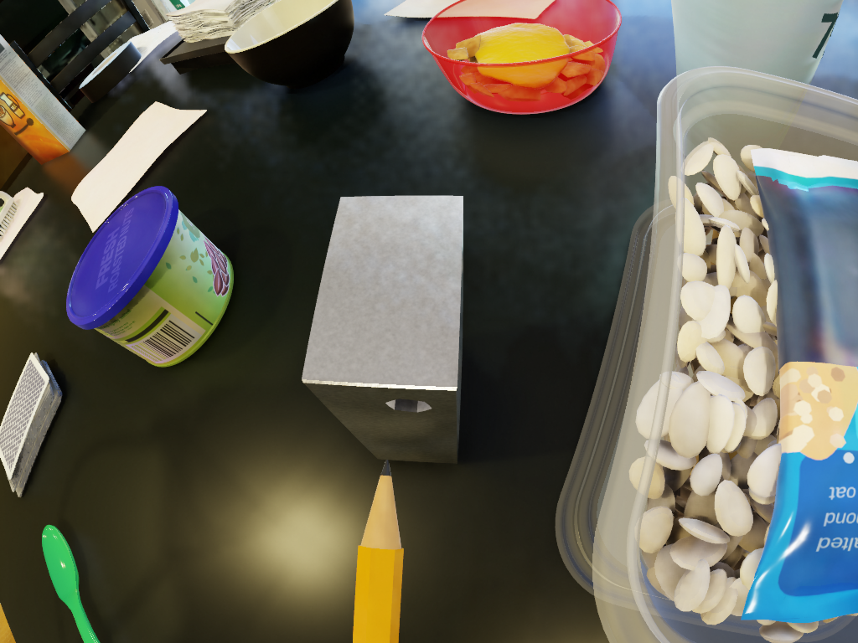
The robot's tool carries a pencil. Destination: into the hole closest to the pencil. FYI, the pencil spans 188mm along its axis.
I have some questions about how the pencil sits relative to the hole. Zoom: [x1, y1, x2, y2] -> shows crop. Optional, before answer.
[180, 290, 520, 630]
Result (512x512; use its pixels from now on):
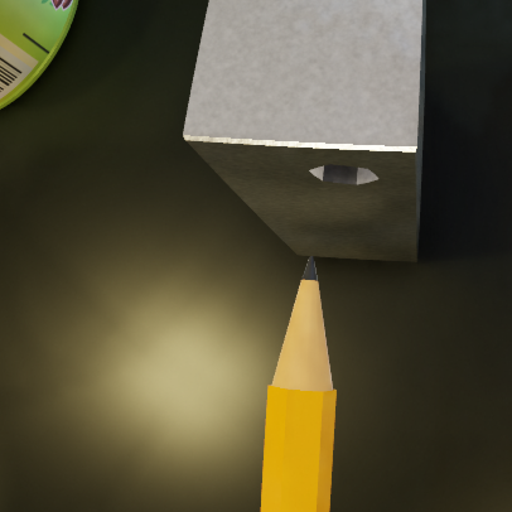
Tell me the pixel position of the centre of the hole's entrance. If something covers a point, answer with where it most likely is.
x=344, y=175
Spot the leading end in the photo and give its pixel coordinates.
x=311, y=256
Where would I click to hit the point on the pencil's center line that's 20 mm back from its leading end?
x=300, y=420
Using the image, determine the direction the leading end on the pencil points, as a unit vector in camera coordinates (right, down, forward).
[0.05, -0.91, 0.41]
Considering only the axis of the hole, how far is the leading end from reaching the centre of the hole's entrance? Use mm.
14 mm
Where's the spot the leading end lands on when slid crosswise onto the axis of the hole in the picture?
x=336, y=270
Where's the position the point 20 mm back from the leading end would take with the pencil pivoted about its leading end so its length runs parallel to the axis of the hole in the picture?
x=297, y=421
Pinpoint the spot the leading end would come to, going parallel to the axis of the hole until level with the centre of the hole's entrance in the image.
x=321, y=150
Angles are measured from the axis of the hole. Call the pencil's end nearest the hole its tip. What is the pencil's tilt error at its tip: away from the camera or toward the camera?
The tip is off by 3° toward the camera.
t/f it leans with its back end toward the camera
false
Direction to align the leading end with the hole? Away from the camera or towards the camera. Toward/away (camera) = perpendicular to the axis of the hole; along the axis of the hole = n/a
away
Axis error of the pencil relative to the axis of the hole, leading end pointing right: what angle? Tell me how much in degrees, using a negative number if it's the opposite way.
-1
